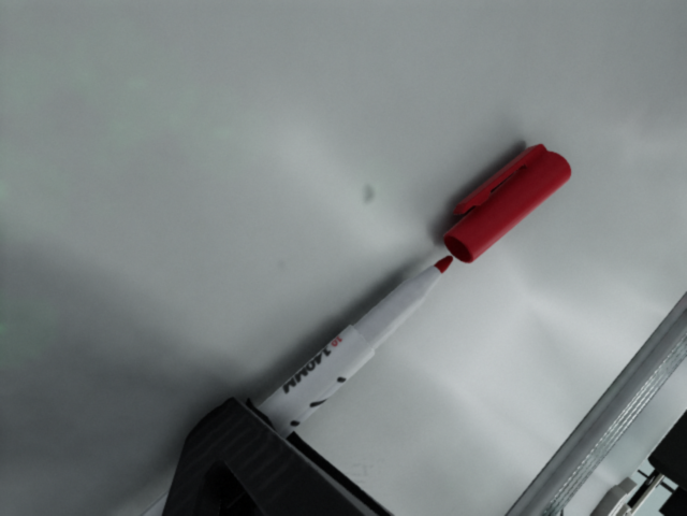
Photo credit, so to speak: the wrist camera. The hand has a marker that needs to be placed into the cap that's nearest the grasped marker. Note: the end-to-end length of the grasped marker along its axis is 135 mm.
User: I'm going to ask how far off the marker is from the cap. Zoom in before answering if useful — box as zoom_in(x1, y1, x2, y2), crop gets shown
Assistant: zoom_in(370, 220, 480, 330)
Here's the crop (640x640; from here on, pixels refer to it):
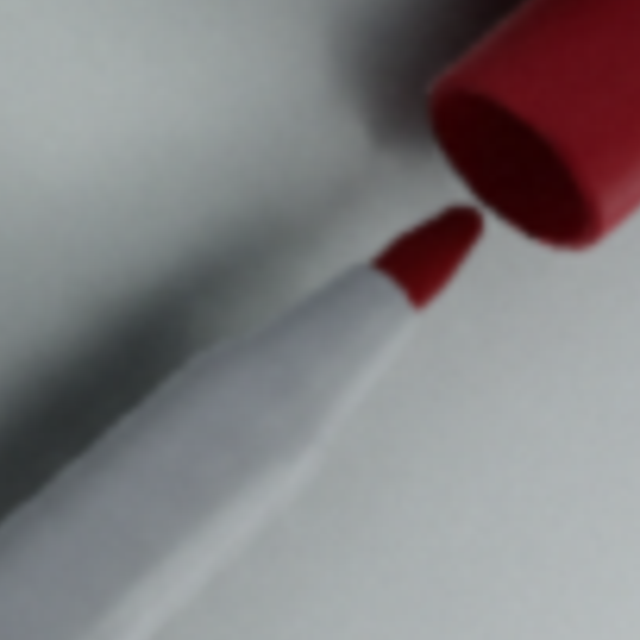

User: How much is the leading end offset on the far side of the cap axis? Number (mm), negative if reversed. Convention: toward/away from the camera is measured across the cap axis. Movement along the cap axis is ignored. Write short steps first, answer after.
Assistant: Leading end at (476, 210), cap at (509, 167)
Gap along the axis ≈ 1.5 mm
Pushed straight in, it lands at (498, 192)
Its miss has a component of 25.1 px farther from the camera
Scale that way ≈ 8.89 px/mm
Offset = 25.1 / 8.89 = 2.8 mm
Answer: +2.8

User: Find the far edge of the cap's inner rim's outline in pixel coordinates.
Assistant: (478, 194)

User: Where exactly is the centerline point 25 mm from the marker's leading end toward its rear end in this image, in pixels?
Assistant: (114, 545)

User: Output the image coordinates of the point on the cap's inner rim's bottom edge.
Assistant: (579, 239)

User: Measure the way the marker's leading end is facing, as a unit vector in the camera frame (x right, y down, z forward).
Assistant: [0.75, -0.63, 0.19]

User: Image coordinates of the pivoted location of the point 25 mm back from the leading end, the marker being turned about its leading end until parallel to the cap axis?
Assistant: (101, 535)

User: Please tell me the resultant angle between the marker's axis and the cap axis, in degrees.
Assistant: 3 deg
